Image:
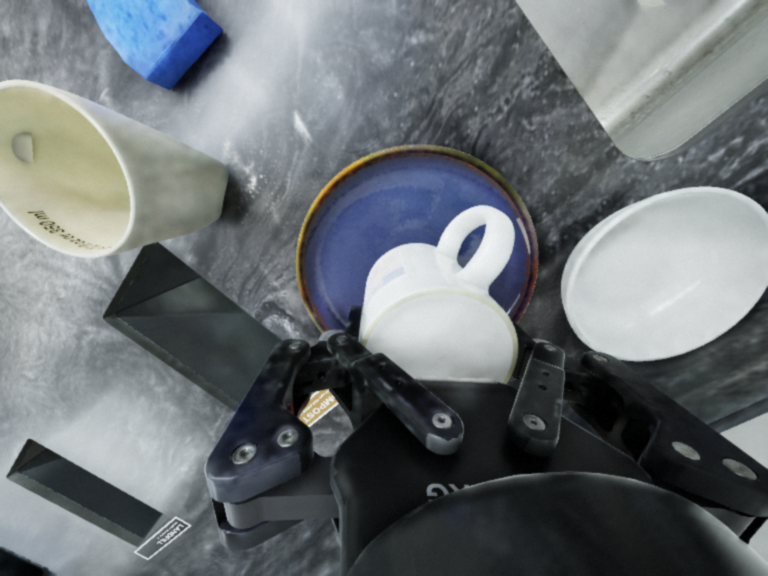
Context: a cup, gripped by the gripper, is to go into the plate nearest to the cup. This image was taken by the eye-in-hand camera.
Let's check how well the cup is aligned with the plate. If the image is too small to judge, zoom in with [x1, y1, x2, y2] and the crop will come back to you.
[210, 10, 680, 480]
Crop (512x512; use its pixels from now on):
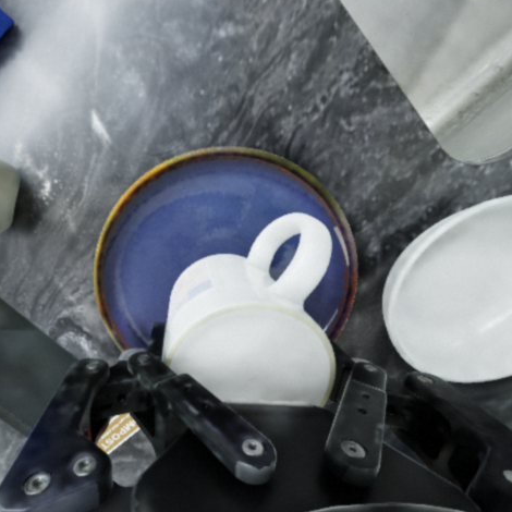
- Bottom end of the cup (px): [222, 305]
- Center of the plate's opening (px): [220, 293]
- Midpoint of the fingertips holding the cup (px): [233, 333]
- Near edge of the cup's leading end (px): [218, 253]
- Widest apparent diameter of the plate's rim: 257 px
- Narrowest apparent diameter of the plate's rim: 242 px
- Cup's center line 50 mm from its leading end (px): [232, 336]
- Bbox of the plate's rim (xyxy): [97, 152, 352, 396]
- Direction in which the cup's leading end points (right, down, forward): [-0.02, -0.37, 0.93]
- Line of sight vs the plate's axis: 19°
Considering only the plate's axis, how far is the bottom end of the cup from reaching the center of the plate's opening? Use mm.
Hard to tell at this size: about 7 to 33 mm. A closer look would settle it.
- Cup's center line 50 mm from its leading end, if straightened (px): [224, 335]
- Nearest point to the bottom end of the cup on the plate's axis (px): [220, 303]
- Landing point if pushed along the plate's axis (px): [221, 295]
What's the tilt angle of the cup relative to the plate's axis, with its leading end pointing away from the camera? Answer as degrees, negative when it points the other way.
-1
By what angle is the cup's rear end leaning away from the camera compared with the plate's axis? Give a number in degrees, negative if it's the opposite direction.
1
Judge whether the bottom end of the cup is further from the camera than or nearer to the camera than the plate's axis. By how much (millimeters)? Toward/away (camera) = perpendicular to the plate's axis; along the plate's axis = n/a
Further, 1.6 mm
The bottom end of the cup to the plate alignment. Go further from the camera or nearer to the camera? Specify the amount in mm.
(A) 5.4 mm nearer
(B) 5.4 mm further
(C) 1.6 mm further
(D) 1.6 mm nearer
D
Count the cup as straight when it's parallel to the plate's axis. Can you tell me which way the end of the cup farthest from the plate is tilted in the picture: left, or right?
Right
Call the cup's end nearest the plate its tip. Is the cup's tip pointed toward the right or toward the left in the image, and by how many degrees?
Toward the left, 5°
